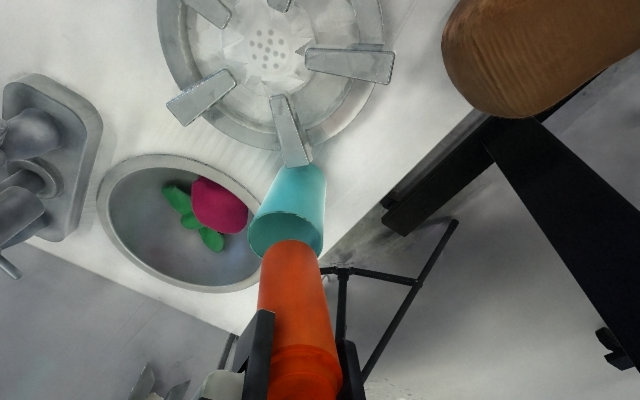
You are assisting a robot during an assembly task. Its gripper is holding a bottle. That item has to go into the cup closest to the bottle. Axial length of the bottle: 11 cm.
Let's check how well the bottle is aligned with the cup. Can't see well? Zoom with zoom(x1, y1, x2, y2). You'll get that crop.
zoom(120, 140, 380, 400)
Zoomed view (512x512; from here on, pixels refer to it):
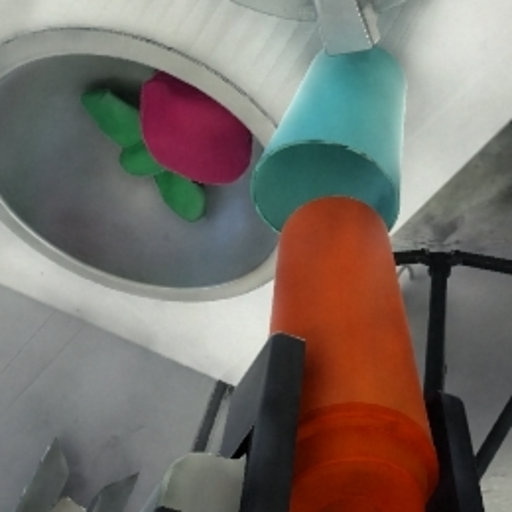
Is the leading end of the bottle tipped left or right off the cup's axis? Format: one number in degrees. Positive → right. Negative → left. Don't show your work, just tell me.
-8
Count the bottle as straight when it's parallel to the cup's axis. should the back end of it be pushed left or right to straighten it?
left
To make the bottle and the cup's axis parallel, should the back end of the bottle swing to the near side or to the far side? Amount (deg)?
18° to the far side
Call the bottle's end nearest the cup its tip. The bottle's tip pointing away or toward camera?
away
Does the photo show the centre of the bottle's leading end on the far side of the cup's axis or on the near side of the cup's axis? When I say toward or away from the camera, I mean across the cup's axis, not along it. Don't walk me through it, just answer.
Far side
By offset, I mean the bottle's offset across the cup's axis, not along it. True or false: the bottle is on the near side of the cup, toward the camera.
False
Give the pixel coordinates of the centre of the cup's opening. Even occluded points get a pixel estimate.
(324, 200)
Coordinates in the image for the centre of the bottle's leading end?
(334, 243)
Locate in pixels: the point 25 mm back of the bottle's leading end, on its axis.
(337, 292)
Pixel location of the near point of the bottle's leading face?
(344, 194)
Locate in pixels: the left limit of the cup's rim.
(253, 182)
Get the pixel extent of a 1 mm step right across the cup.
3.2
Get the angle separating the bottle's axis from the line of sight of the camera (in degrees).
31
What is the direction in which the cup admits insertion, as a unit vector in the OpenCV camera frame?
[0.11, -0.59, 0.80]
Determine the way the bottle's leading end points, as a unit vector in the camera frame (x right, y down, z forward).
[-0.11, -0.35, 0.93]
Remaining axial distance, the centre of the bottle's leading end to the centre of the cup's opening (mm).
9.5 mm
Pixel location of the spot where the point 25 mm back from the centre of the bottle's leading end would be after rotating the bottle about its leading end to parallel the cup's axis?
(318, 310)
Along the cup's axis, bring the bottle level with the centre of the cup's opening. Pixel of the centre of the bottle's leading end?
(339, 221)
